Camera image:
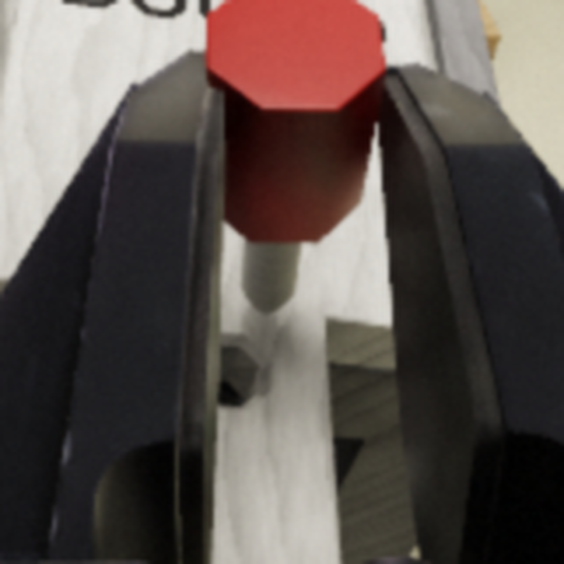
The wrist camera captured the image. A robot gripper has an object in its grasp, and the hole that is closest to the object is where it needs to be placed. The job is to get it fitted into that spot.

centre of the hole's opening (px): (228, 370)
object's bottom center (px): (266, 302)
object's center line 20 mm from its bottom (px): (278, 196)
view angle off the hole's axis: 34 deg
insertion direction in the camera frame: [-0.20, 0.71, 0.67]
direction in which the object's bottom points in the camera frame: [-0.03, 0.68, 0.73]
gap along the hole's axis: 3 mm
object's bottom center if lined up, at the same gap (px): (235, 353)
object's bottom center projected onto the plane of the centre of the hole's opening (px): (259, 319)
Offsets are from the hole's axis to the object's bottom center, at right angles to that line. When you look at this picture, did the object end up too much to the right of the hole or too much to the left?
right
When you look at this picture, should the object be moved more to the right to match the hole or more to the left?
left
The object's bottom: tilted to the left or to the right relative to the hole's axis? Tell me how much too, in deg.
8 deg right
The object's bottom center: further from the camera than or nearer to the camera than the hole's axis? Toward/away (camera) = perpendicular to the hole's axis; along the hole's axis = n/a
further
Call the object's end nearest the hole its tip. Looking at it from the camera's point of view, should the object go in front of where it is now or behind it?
front
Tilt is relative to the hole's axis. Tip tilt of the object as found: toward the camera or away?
As found, the tip is tilted 7° away from the camera.
